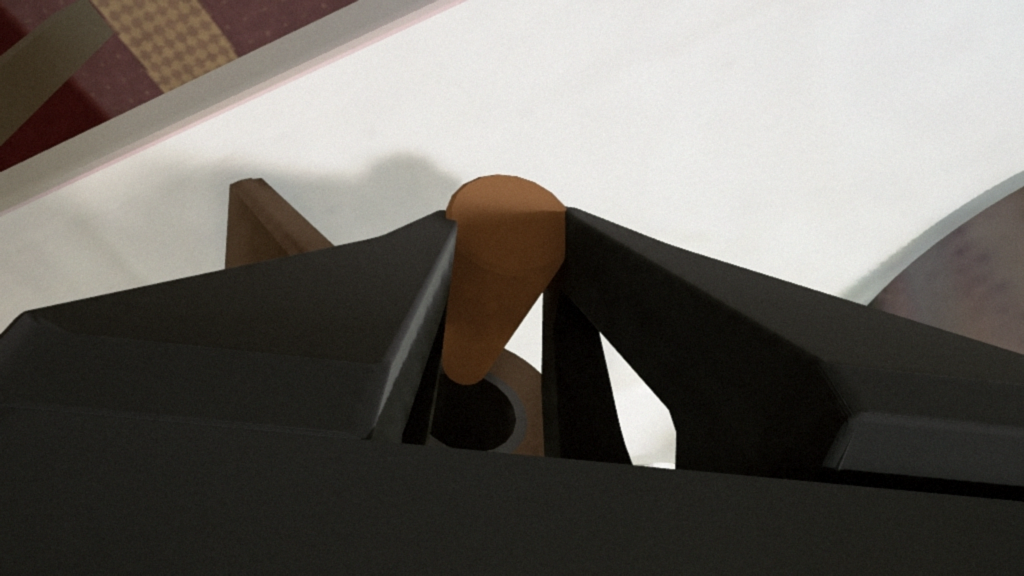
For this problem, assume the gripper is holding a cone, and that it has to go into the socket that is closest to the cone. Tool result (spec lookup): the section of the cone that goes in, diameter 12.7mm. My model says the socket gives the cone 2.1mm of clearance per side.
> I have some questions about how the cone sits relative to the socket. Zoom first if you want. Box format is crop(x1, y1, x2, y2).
crop(270, 70, 690, 490)
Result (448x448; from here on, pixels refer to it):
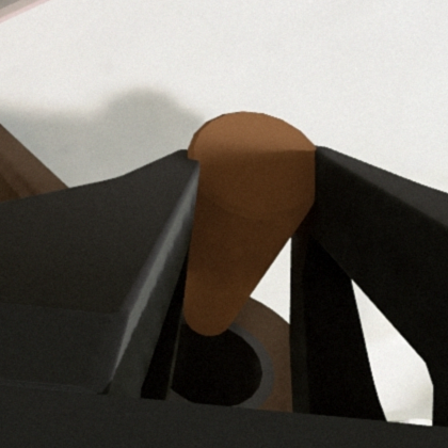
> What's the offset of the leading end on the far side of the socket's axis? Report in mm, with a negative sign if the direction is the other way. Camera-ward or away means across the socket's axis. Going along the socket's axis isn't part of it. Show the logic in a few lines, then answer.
Leading end at (207, 318), socket at (209, 363)
Gap along the axis ≈ 1.3 mm
Pushed straight in, it lands at (205, 323)
Its miss has a component of 35.7 px to the far side
Scale that way ≈ 4.52 px/mm
Offset = 35.7 / 4.52 = 7.9 mm
Final answer: 7.9
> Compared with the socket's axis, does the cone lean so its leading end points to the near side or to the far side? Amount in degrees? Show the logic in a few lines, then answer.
If it were straight, the cone would be seen about 46° from end-on
It's seen about 30° from end-on
Its back end leans 46 - 30 = 16° to the near side, so its leading end points to the far side
Final answer: Far side, 16 degrees
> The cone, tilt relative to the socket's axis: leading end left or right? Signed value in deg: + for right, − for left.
0
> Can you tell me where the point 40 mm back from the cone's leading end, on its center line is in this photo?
(258, 159)
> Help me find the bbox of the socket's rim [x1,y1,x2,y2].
[155, 322, 261, 407]
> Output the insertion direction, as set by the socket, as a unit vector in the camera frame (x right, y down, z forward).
[-0.27, 0.75, 0.60]
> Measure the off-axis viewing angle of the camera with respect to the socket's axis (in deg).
43 degrees
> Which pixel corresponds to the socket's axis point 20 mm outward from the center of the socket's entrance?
(243, 269)
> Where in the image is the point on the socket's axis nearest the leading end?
(211, 357)
